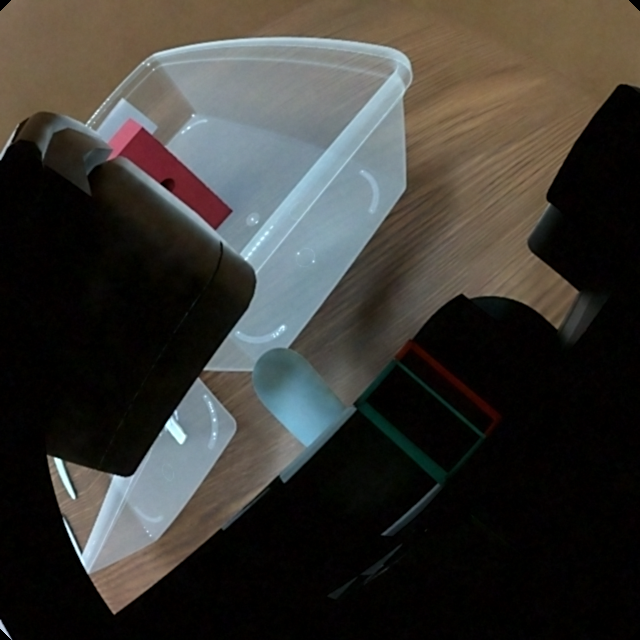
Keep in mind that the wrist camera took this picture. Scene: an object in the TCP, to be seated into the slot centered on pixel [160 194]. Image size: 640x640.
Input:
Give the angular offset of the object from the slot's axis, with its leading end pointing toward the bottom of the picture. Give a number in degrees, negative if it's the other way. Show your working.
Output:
Leading end at (261, 356)
20 mm back along its center line: (298, 396)
If it were straight, that would be at (297, 396)
The difference has a component of 1.7 px toward the bottom of the picture
At about 0.8 px/mm, that's 1.7 / 0.8 = 2.1 mm
Its tail end leans asin(2.1 / 20) = 6° that way, so its leading end points toward the top of the picture
=> -6
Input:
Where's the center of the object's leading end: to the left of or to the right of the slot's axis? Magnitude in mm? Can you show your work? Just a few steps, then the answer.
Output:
Leading end at (261, 356), slot at (160, 194)
Gap along the axis ≈ 140.6 mm
Pushed straight in, it lands at (138, 199)
Its miss has a component of 21.4 px to the left
Scale that way ≈ 1.52 px/mm
Offset = 21.4 / 1.52 = 14.1 mm
=> 14.1 mm left
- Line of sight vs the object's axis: 72°
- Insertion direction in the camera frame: [-0.67, -0.64, 0.37]
